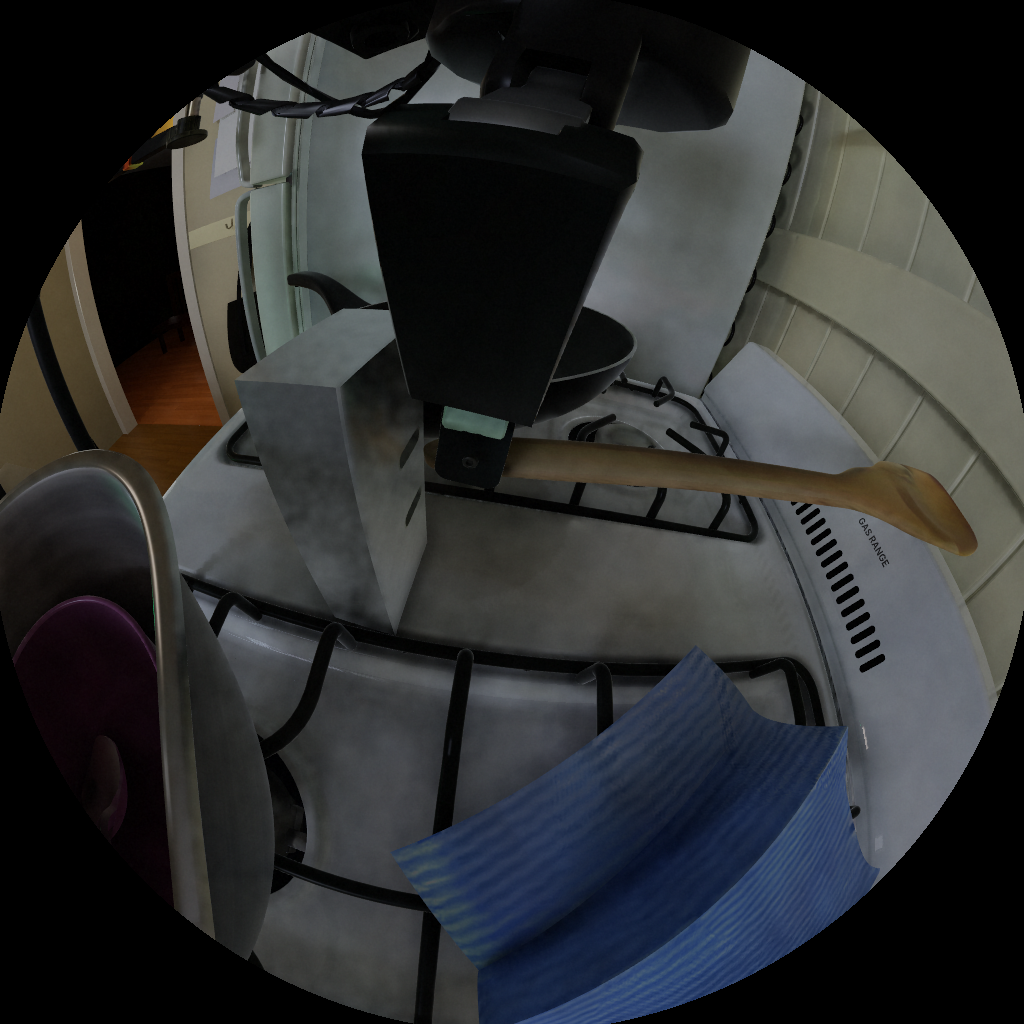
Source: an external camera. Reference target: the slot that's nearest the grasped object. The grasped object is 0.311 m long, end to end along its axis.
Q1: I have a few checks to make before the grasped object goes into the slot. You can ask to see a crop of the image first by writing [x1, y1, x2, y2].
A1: [290, 300, 570, 580]
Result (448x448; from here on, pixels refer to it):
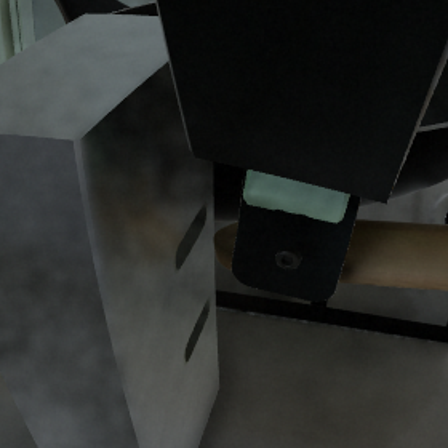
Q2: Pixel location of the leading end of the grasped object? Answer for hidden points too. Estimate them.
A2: (216, 243)
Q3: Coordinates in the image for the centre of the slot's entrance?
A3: (191, 236)
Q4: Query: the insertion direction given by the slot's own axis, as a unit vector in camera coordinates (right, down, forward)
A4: [-0.98, -0.20, -0.01]
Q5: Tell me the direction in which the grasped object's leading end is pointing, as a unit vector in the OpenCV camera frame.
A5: [-0.99, -0.07, 0.12]
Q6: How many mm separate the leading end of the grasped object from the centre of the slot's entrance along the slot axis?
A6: 6.1 mm
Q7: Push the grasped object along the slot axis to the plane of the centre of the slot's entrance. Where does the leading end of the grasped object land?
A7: (193, 239)
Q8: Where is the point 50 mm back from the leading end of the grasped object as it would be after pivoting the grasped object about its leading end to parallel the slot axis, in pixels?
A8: (423, 284)
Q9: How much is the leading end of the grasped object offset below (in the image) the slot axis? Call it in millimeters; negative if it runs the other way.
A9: 0.8
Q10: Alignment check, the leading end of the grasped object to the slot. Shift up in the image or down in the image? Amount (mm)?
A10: up, 0.8 mm
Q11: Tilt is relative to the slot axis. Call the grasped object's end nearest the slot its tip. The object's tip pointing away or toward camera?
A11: away
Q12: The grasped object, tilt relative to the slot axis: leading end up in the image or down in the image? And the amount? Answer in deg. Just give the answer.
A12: down, 8.2 deg
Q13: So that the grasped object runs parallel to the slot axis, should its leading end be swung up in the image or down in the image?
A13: up
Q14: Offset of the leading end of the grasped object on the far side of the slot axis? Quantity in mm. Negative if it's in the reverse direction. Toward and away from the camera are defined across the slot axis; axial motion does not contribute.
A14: 1.6
